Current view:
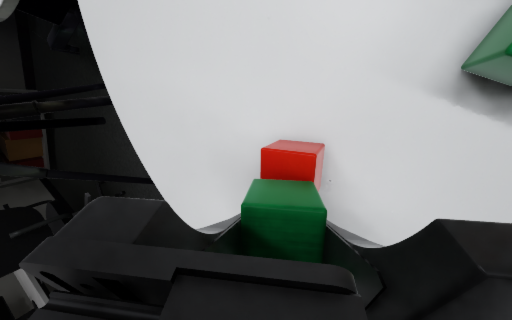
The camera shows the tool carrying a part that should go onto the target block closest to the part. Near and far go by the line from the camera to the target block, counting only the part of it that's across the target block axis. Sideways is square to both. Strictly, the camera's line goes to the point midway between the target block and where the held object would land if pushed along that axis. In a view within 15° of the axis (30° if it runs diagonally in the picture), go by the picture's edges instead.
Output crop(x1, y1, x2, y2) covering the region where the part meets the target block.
crop(160, 70, 360, 270)
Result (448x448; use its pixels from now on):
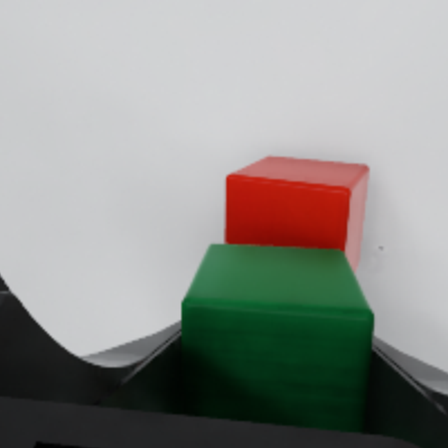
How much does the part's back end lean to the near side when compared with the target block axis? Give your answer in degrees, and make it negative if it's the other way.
15
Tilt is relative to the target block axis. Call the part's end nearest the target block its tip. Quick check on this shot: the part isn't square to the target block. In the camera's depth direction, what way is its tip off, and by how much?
Away from the camera, 15°
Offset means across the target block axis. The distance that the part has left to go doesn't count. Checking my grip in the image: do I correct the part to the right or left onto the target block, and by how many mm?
Left, 13.9 mm
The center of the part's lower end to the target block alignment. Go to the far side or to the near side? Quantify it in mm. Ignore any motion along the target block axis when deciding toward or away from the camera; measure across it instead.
16.5 mm to the near side
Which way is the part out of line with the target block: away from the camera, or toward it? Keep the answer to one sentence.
It is out of line away from the camera.
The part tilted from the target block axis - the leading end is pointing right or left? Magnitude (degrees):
14 degrees left
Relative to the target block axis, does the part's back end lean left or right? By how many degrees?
14 degrees right
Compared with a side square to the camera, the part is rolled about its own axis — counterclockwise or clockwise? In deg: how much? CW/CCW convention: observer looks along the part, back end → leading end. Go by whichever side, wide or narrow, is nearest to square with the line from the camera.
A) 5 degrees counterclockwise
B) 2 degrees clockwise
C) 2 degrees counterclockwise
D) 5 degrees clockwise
B
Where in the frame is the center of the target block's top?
(279, 243)
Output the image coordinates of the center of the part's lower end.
(272, 306)
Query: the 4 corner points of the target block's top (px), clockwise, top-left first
(223, 175), (348, 189), (337, 314), (222, 285)
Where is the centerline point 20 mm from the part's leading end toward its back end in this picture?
(272, 333)
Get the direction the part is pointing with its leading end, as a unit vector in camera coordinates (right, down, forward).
[0.13, -0.21, 0.97]
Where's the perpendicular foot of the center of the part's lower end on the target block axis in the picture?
(268, 253)
